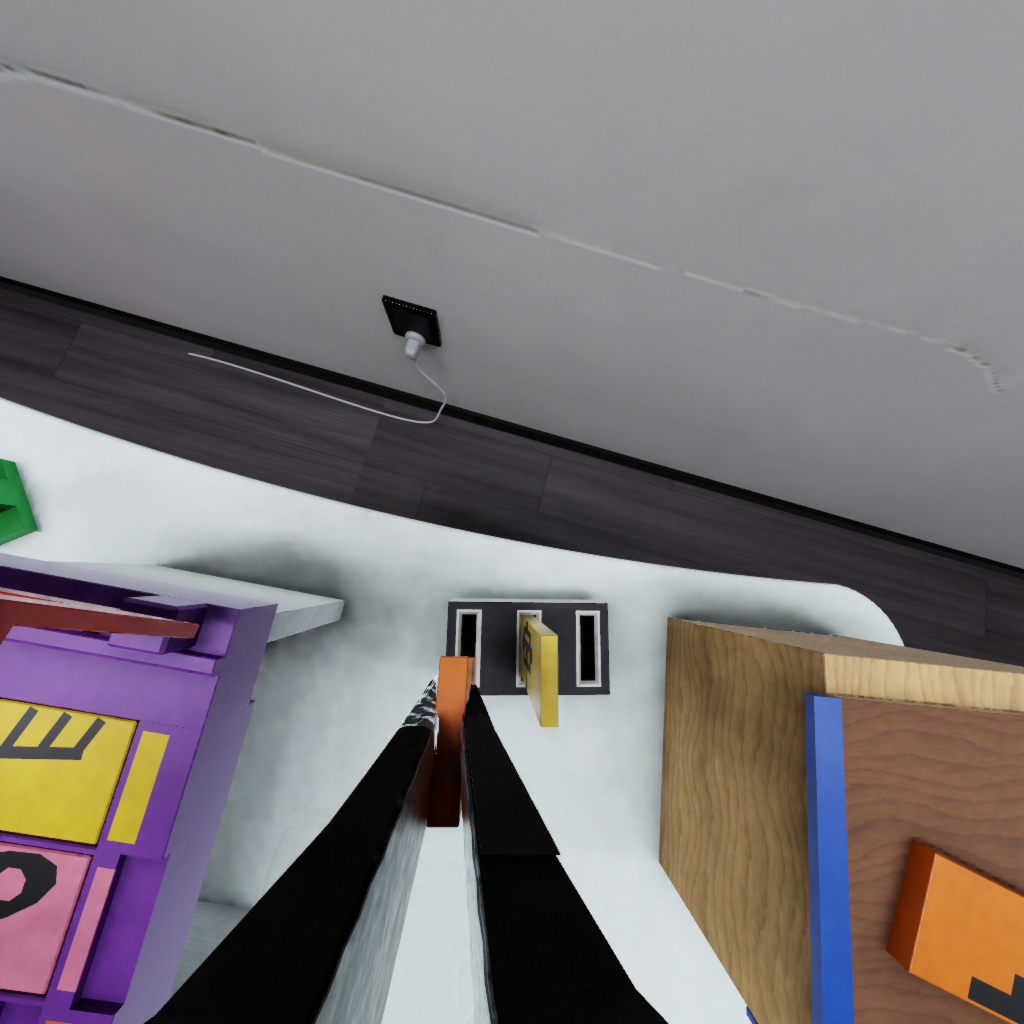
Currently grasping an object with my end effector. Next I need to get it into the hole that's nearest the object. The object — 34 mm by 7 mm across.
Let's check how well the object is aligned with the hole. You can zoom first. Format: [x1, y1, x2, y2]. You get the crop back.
[190, 494, 720, 1024]
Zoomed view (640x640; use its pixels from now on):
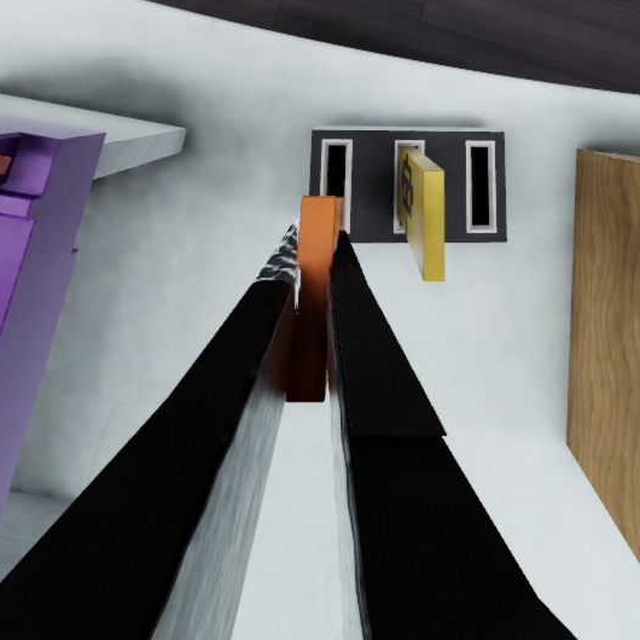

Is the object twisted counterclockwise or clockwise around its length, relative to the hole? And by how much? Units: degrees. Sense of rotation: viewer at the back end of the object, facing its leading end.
Clockwise, 1°

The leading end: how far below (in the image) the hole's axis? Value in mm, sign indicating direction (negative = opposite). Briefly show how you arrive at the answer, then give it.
Leading end at [334, 244], hole at [335, 185]
Gap along the axis ≈ 35.8 mm
Pushed straight in, it lands at [337, 219]
Its miss has a component of 34.1 px down in the image
Scale that way ≈ 2.3 px/mm
Offset = 34.1 / 2.3 = 14.8 mm
Answer: 14.8

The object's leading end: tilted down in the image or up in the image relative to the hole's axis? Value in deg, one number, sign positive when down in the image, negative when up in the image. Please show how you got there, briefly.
Leading end at [334, 244]
50 mm back along its center line: [325, 262]
If it were straight, that would be at [326, 303]
The difference has a component of 40.0 px up in the image
At about 3.98 px/mm, that's 40.0 / 3.98 = 10.1 mm
Its back end leans asin(10.1 / 50) = 12° that way, so its leading end points down in the image
Answer: 12

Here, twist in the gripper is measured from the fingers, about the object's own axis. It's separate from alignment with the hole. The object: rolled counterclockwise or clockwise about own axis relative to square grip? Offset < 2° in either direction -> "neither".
neither

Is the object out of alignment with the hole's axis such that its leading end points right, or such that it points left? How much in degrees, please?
0°

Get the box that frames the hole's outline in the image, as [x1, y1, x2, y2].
[322, 143, 348, 229]

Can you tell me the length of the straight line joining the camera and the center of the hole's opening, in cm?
22.4 cm

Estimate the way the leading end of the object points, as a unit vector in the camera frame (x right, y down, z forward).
[-0.07, 0.36, 0.93]

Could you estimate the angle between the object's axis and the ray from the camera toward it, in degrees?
6°
